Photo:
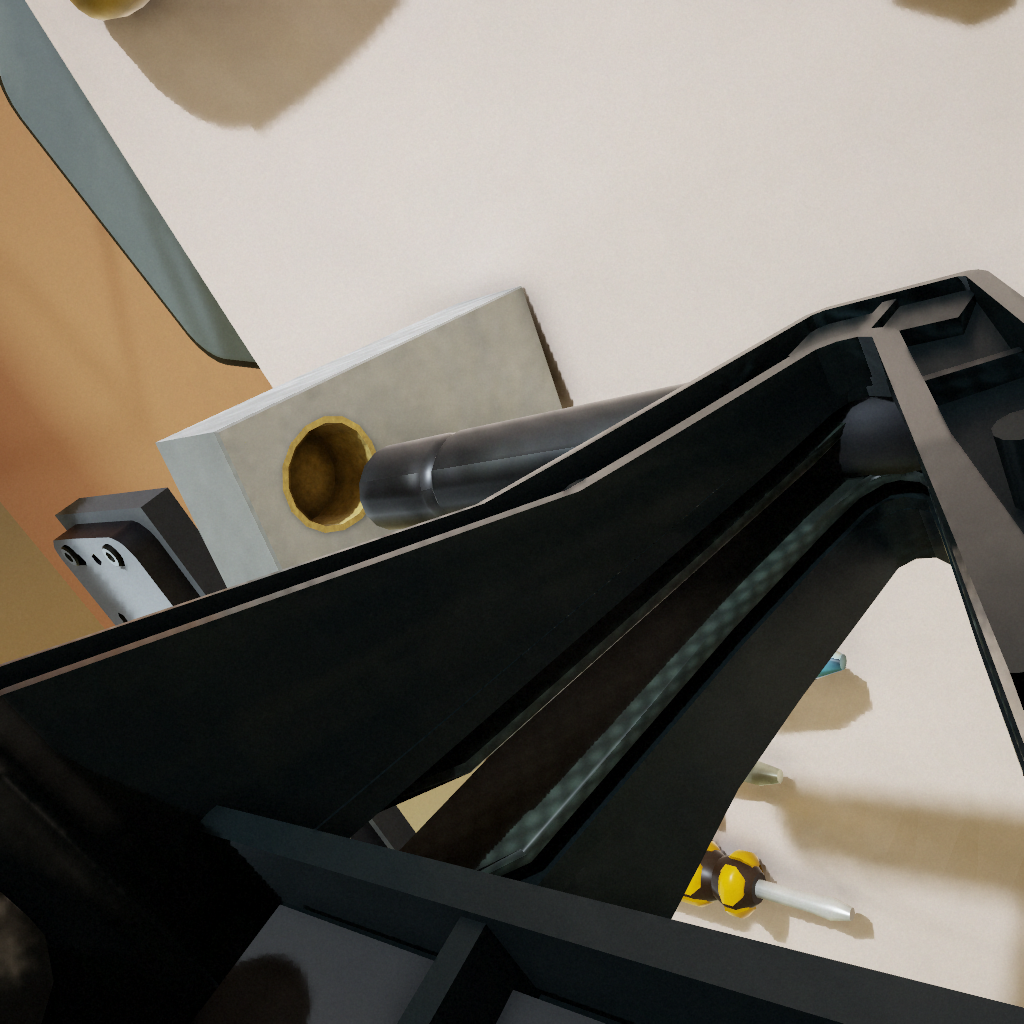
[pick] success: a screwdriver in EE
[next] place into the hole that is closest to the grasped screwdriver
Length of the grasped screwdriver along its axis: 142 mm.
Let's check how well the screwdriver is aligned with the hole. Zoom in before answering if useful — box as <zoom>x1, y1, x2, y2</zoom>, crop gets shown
<zoom>80, 330, 560, 810</zoom>
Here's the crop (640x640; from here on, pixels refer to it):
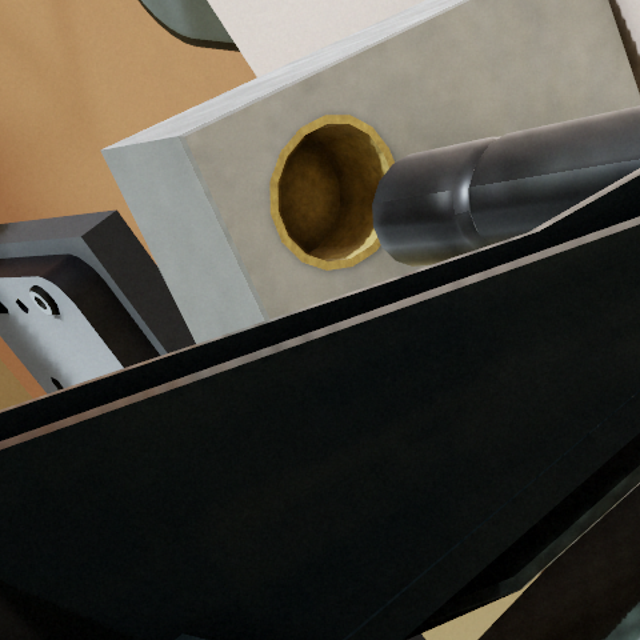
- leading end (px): [412, 211]
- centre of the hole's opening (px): [337, 192]
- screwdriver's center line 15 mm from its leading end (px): [523, 194]
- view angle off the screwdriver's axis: 39°
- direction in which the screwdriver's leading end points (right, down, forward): [-0.72, 0.08, 0.69]
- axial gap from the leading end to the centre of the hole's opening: 23 mm
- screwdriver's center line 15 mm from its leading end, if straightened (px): [525, 202]
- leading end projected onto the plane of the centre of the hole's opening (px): [274, 221]
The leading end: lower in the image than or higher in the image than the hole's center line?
lower
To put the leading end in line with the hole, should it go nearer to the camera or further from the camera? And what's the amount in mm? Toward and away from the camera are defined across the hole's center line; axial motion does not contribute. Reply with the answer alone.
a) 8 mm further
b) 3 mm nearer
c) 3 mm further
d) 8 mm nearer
a
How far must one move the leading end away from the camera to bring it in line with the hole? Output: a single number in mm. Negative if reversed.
+8
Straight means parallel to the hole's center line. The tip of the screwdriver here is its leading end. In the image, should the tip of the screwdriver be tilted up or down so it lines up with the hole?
up
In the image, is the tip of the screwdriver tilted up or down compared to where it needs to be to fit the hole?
down
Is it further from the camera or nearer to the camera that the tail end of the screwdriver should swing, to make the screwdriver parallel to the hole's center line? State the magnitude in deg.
0°
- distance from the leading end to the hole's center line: 9 mm
